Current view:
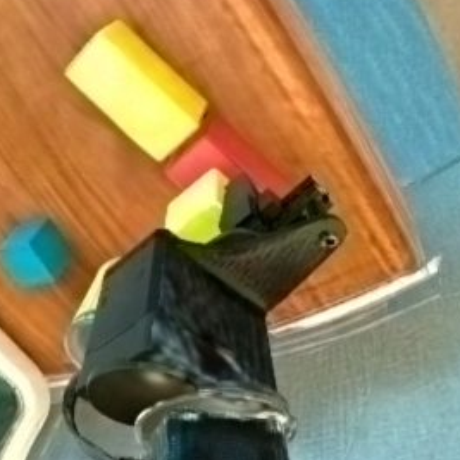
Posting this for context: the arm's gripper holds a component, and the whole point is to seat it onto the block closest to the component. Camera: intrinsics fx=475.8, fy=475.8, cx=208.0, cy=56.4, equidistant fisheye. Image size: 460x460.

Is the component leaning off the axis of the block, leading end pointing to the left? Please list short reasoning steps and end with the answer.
Leading end at (212, 206)
20 mm back along its center line: (212, 231)
If it were straight, that would be at (206, 232)
The difference has a component of 6.1 px to the right
At about 2.44 px/mm, that's 6.1 / 2.44 = 2.5 mm
Its back end leans asin(2.5 / 20) = 7° that way, so its leading end points to the left
=> yes
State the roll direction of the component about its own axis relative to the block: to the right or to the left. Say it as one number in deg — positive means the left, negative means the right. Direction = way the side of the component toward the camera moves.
-3
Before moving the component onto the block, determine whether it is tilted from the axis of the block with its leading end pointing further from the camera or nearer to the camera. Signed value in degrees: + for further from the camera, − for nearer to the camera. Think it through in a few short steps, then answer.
If it were straight, the component would be seen about 34° from end-on
It's seen about 31° from end-on
Its back end leans 34 - 31 = 3° nearer to the camera, so its leading end points further from the camera
=> 3
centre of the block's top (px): (231, 197)
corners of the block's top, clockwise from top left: (161, 172), (204, 133), (300, 219), (255, 252)
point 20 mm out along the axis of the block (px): (227, 222)
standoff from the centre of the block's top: 8.5 mm
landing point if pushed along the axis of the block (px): (215, 196)
